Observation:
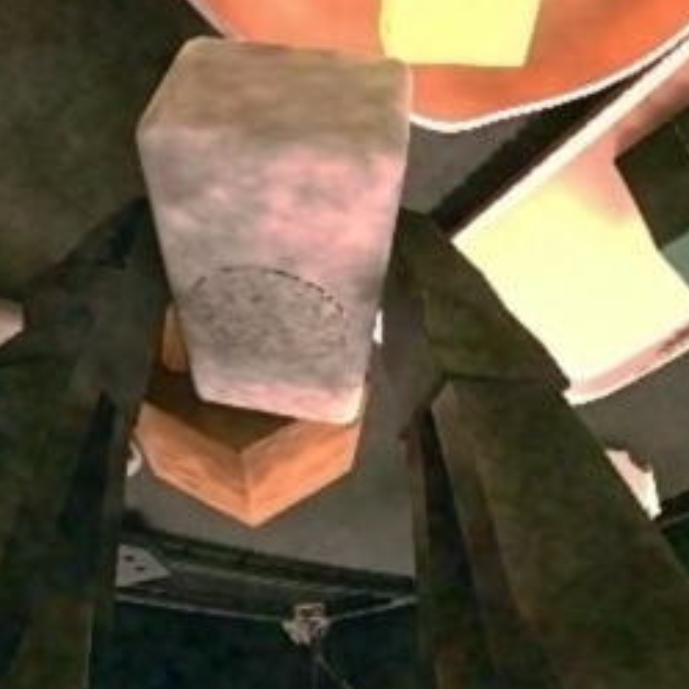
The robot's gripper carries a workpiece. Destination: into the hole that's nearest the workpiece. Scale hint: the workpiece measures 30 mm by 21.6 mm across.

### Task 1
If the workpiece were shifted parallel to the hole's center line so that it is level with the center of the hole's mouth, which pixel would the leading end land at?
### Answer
[284, 370]
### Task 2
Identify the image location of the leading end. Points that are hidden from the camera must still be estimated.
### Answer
[284, 368]
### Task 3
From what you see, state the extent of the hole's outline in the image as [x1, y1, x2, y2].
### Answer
[161, 275, 321, 372]
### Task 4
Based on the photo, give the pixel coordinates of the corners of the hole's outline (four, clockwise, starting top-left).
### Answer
[168, 280], [314, 275], [321, 367], [161, 372]
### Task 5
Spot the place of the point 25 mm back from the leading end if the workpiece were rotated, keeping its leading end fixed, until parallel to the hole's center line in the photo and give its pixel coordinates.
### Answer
[283, 288]
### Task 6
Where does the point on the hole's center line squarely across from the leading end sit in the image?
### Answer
[240, 319]
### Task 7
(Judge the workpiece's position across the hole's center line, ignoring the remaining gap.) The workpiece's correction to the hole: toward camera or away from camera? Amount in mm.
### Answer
Away from camera, 11.9 mm.
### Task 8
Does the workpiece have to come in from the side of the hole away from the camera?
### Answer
No
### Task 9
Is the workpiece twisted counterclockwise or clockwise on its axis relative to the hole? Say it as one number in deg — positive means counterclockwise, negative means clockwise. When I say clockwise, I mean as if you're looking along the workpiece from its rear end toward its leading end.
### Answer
-13.4
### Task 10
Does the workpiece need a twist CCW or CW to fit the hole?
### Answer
It needs a 13.4° twist CCW.
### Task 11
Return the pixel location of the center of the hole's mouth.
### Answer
[241, 321]
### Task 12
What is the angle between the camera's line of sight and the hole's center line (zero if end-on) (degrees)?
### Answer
34.4°
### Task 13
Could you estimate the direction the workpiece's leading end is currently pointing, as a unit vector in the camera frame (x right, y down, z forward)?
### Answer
[0.01, 0.61, 0.79]
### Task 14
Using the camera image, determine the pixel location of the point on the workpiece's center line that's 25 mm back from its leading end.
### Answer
[283, 289]
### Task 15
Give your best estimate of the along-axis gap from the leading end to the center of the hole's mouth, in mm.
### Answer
1.0 mm
